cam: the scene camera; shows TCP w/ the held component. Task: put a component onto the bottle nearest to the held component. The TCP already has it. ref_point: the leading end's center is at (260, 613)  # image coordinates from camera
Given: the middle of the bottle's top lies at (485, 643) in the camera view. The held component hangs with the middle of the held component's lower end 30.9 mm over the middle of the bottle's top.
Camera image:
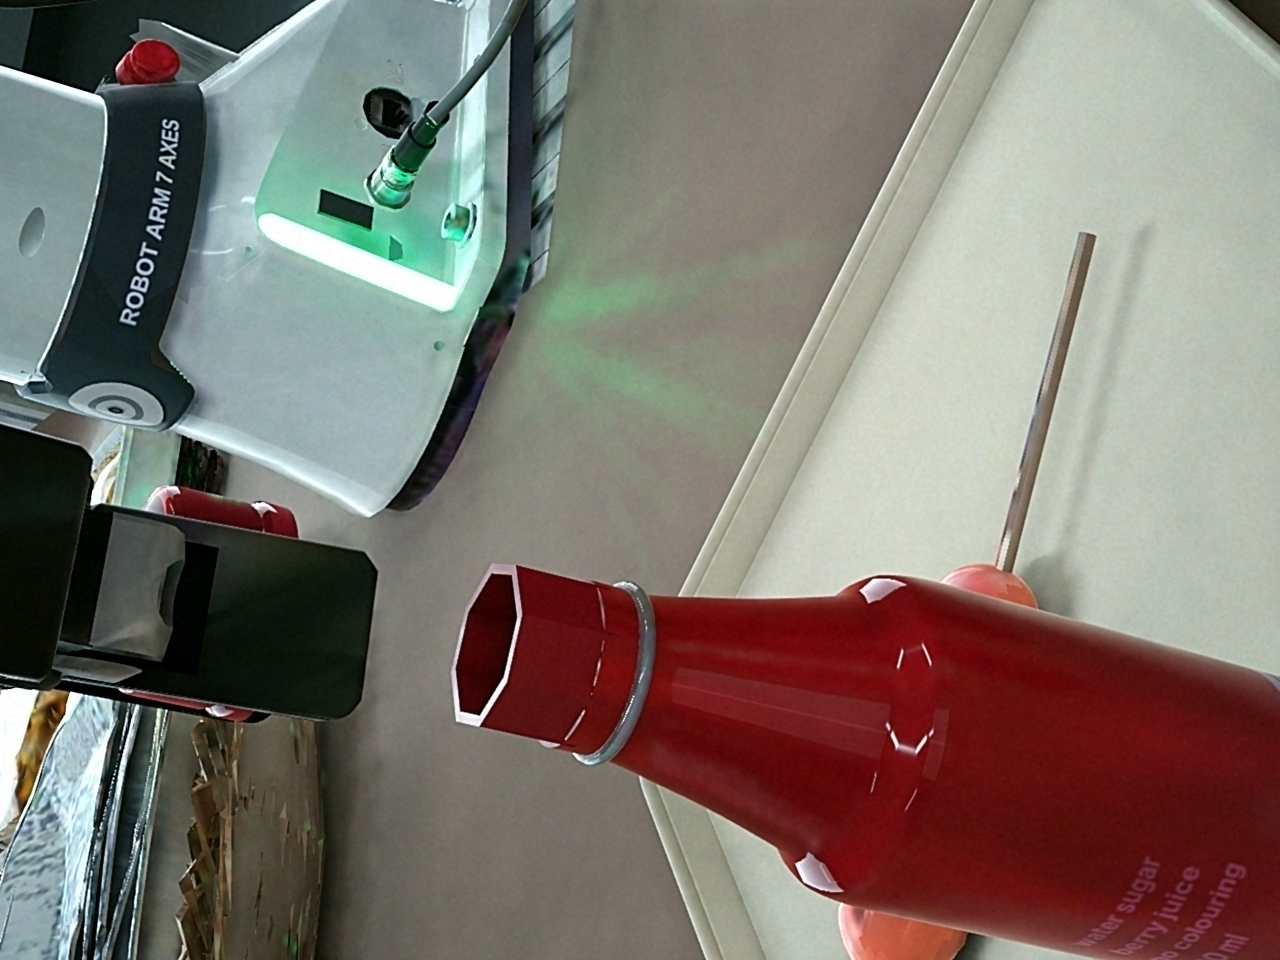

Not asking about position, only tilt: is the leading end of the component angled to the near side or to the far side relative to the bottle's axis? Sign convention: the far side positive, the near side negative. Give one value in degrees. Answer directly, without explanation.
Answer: 0
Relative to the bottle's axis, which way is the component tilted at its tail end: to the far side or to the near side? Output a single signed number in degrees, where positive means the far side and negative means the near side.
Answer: 0
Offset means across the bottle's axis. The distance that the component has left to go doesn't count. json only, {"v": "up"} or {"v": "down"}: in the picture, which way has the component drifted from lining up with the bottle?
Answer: {"v": "down"}
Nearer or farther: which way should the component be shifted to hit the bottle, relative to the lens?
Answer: Nearer
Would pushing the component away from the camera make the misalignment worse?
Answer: Yes
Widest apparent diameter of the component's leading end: 219 px
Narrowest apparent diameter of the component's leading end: 58 px
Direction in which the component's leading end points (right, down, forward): [0.90, 0.22, 0.39]
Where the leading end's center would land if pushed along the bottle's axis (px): (472, 662)
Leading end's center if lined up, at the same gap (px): (272, 593)
